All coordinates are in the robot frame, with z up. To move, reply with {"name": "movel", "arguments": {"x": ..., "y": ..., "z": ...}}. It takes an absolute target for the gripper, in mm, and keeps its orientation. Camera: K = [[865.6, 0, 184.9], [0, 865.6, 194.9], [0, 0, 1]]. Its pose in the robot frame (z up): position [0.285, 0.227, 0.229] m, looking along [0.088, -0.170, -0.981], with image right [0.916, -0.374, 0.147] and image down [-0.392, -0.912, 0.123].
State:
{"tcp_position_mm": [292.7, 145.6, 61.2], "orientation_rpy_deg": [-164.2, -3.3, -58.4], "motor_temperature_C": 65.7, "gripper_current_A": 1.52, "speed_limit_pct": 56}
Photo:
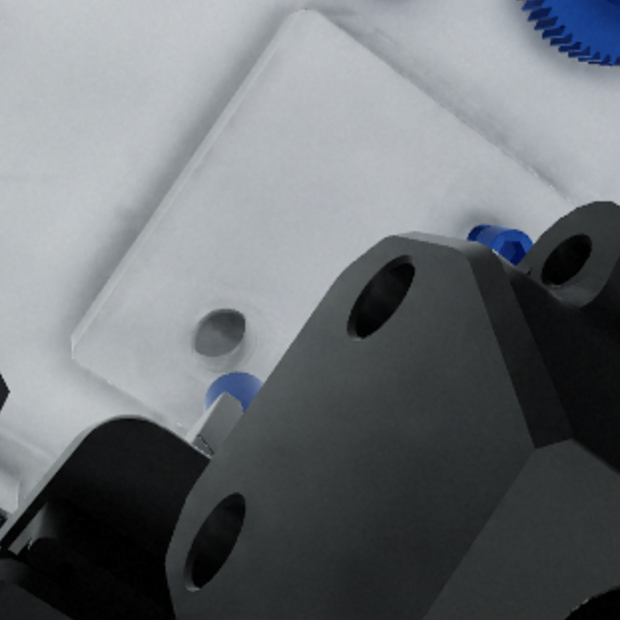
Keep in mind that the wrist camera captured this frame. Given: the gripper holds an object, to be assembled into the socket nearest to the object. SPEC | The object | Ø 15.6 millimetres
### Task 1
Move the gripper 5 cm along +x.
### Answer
{"name": "movel", "arguments": {"x": 342.7, "y": 145.6, "z": 61.2}}
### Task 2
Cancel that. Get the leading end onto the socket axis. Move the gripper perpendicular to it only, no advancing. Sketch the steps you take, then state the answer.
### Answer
Now at [292.7, 145.6, 61.2]
Move by [4.3, 7.4, 0.0]
x: 292.7 + 4.3 = 297.0
y: 145.6 + 7.4 = 153.0
z: 61.2 + 0.0 = 61.2
So: {"name": "movel", "arguments": {"x": 297.0, "y": 153.0, "z": 61.2}}
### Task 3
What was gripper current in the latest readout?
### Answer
1.52 A
